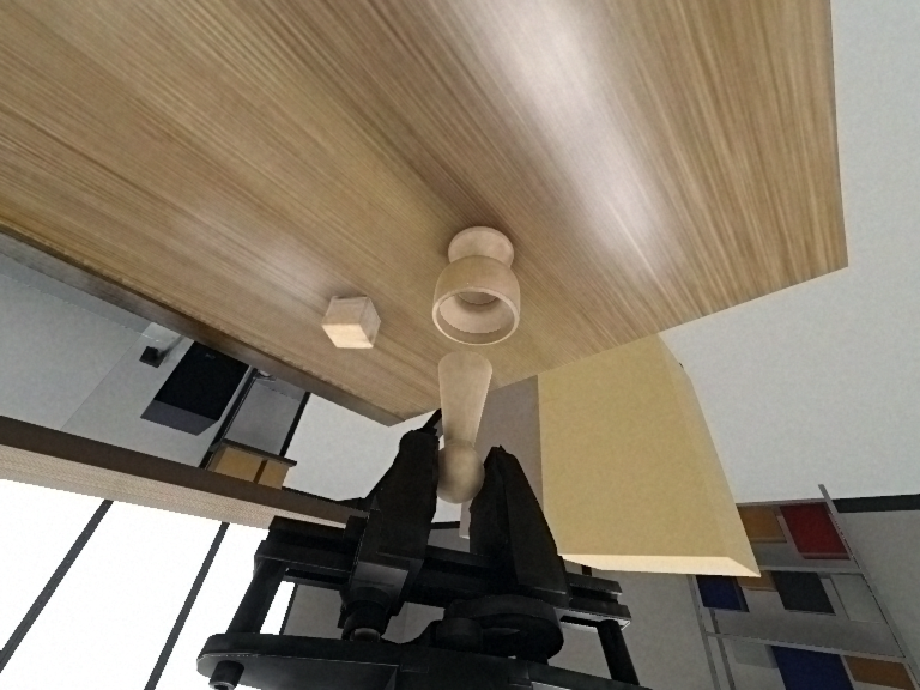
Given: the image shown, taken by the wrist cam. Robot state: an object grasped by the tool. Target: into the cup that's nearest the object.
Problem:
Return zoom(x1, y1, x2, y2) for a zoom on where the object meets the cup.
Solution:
zoom(300, 170, 690, 560)
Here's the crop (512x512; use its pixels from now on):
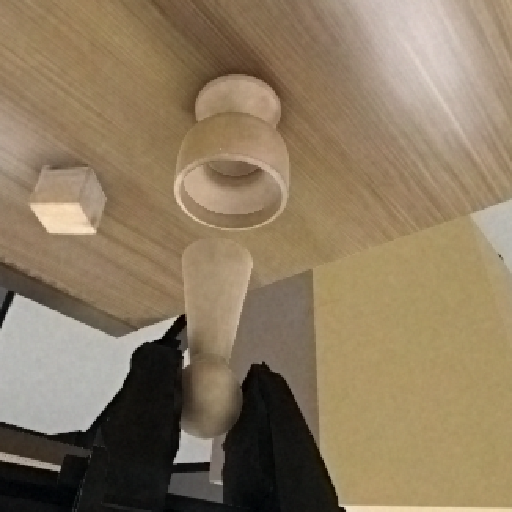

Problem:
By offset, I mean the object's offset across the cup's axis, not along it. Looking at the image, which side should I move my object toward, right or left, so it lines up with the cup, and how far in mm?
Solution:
Right, 2.5 mm

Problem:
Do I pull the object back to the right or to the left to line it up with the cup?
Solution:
right

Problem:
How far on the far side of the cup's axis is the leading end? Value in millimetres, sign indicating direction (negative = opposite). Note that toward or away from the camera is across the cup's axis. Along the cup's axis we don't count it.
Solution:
-7.1

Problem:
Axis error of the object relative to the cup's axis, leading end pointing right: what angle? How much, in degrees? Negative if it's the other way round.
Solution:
-1.2

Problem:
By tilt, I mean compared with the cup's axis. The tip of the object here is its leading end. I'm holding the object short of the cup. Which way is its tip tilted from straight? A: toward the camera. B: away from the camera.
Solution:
B

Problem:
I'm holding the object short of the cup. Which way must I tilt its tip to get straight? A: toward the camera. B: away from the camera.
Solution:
A

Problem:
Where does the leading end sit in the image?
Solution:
(217, 261)

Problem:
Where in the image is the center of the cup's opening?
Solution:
(230, 196)

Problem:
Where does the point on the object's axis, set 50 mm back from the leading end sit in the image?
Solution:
(205, 400)

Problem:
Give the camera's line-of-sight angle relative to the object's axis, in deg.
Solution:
49.4 deg

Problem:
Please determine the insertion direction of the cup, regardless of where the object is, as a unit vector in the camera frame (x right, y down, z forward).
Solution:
[0.10, -0.80, 0.59]

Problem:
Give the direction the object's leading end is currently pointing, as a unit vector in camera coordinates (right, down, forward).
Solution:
[0.07, -0.71, 0.70]

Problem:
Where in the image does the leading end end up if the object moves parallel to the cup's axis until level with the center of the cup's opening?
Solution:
(225, 184)
